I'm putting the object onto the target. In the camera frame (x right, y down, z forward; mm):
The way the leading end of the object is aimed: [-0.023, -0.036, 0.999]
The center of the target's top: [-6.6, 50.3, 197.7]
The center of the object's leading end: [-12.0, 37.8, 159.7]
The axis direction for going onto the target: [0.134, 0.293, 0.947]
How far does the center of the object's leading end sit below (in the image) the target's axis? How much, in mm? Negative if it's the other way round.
-0.8
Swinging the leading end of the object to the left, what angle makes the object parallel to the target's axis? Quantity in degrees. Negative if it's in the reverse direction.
-9
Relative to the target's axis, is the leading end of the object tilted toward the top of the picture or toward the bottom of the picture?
up
